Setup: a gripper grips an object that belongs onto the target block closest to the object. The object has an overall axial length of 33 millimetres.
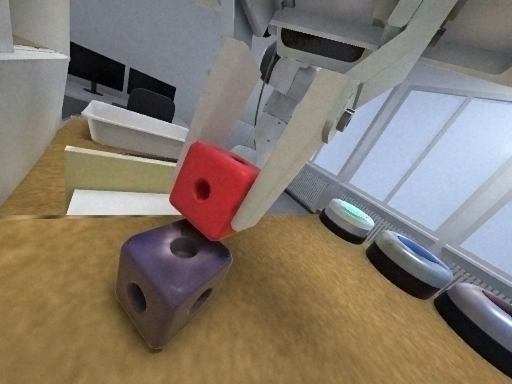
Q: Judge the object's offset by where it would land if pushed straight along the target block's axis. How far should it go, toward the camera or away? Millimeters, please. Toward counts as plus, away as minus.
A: +19 mm
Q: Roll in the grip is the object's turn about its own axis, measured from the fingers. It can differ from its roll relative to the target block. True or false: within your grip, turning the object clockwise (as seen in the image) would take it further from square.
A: True
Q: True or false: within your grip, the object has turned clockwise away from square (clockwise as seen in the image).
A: True
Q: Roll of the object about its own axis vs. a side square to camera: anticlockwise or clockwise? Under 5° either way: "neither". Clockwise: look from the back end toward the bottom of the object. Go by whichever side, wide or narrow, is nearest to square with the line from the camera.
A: Clockwise
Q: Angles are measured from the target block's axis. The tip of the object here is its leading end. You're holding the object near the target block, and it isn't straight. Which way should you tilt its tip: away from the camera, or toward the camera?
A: away
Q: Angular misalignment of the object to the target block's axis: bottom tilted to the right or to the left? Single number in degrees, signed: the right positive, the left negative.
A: -5
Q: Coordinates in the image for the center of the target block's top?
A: (185, 246)
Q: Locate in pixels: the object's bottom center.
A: (211, 217)
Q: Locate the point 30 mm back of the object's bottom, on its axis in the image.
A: (236, 166)
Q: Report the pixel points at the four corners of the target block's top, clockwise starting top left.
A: (121, 237), (191, 214), (236, 253), (175, 301)
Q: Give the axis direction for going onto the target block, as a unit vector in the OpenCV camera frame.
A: [-0.40, 0.84, 0.37]
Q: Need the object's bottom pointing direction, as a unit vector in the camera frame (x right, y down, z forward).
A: [-0.47, 0.85, 0.24]
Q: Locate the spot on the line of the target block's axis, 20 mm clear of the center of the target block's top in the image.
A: (198, 208)
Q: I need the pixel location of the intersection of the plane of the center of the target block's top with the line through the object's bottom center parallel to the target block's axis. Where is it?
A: (208, 223)
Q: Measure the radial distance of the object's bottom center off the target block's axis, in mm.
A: 20 mm
